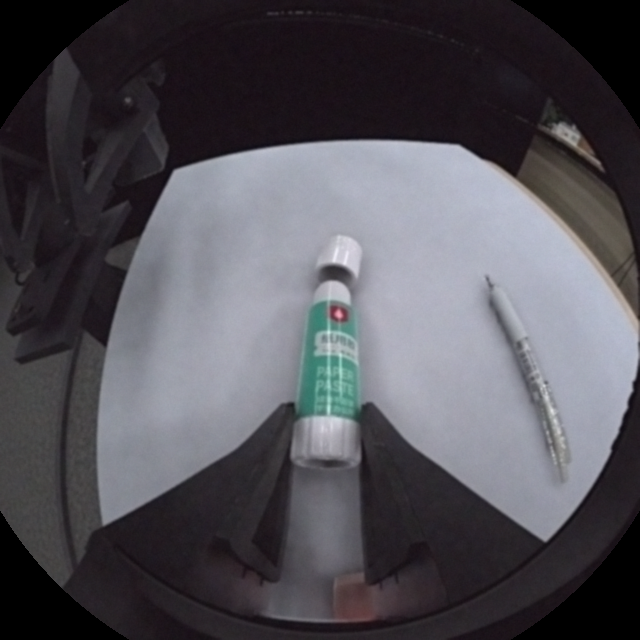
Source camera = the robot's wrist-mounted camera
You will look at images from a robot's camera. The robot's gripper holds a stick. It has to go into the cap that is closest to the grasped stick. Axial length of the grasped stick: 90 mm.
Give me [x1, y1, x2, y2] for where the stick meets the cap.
[240, 220, 420, 400]
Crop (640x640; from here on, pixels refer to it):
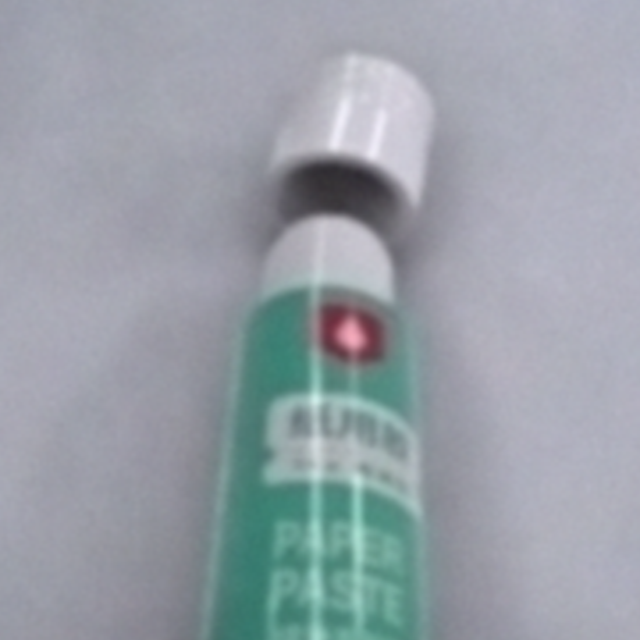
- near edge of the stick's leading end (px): (338, 215)
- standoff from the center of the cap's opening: 10.1 mm
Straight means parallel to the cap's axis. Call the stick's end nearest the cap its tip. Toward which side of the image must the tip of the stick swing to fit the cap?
Right
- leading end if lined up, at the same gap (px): (326, 254)
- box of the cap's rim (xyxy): [275, 161, 402, 250]
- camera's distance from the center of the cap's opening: 14.9 cm
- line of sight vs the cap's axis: 48°
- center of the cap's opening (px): (338, 207)
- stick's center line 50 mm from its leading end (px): (318, 535)
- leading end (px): (328, 259)
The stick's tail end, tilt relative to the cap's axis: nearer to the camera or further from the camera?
nearer
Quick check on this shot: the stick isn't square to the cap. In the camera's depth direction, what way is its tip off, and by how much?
Away from the camera, 11°
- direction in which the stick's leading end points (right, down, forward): [0.06, -0.73, 0.68]
